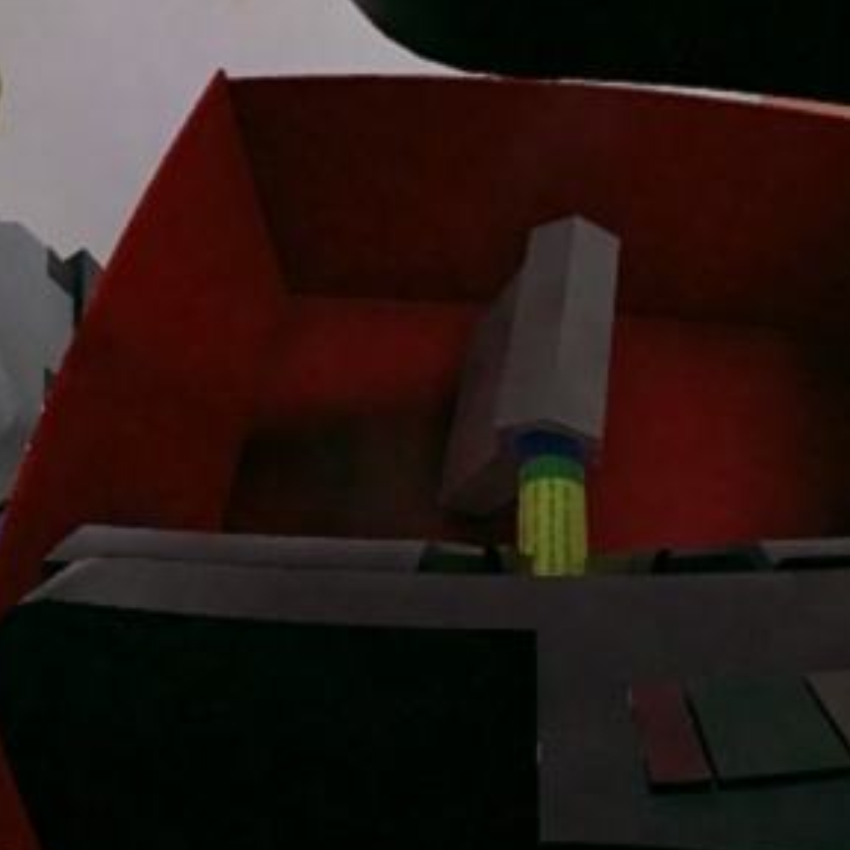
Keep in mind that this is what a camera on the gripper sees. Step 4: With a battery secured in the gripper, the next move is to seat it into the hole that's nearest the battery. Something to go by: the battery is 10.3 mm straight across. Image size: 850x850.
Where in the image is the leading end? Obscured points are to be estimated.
(551, 465)
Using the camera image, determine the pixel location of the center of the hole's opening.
(548, 448)
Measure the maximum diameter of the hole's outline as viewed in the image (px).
70
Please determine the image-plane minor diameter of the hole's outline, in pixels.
33
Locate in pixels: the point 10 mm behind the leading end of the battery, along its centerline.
(552, 520)
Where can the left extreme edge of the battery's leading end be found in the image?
(520, 464)
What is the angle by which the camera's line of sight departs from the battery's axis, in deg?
59
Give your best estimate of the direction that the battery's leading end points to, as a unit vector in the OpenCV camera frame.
[-0.03, -0.82, 0.57]
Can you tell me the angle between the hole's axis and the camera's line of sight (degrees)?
61
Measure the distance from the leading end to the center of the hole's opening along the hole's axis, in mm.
2.2
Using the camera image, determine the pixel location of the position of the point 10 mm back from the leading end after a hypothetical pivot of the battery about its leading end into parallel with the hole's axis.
(544, 522)
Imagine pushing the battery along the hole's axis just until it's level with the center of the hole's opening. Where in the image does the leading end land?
(553, 453)
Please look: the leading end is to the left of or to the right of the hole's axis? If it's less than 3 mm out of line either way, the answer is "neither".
neither
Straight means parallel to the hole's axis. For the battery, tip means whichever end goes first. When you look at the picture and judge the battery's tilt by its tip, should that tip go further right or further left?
The tip should go further right.
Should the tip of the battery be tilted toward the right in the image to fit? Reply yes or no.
yes
